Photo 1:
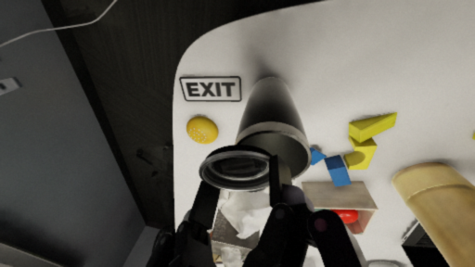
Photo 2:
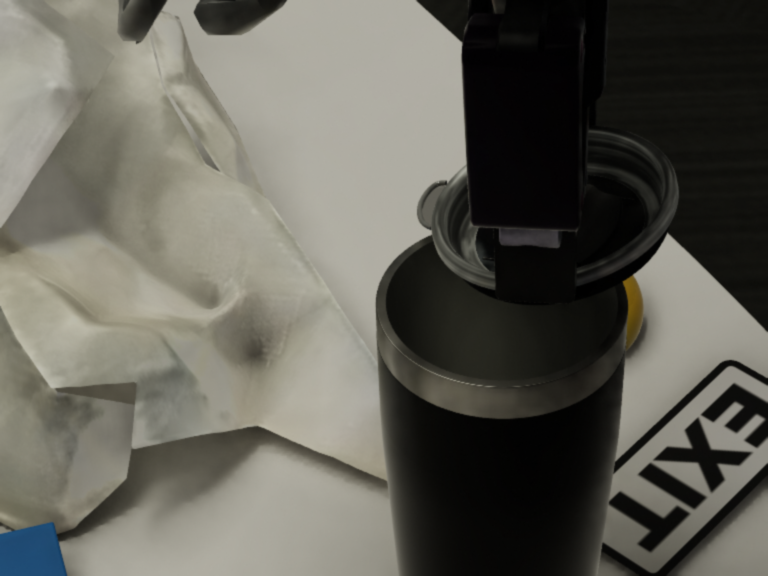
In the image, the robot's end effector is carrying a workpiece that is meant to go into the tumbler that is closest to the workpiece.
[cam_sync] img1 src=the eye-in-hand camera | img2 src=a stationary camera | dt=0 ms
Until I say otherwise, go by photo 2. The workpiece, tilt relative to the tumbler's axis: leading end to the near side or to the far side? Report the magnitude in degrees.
Near side, 1 deg
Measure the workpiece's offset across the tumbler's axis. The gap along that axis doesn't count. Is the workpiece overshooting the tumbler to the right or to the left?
right
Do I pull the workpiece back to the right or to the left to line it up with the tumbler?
left
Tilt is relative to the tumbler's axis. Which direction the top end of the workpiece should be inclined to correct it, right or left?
It should be inclined to the right.
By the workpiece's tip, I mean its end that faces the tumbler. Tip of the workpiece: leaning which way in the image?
Right
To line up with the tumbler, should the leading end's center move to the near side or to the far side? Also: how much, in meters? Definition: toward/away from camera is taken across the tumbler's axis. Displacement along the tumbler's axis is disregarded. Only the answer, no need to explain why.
Near side, 0.0219 m
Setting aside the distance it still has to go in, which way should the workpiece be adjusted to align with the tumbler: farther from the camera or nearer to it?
Nearer
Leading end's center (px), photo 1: (239, 164)
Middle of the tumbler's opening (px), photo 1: (270, 160)
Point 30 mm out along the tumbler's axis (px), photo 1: (270, 190)
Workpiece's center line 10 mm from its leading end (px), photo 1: (239, 174)
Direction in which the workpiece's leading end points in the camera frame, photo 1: [0.01, -0.76, 0.65]
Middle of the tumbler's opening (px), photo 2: (501, 300)
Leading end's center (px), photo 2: (560, 232)
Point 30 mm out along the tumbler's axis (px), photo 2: (502, 218)
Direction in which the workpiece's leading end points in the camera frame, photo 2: [0.25, 0.75, 0.62]
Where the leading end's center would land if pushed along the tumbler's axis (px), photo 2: (559, 251)
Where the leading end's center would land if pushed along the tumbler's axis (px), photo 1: (241, 158)
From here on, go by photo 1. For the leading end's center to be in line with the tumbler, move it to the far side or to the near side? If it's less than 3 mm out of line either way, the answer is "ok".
ok
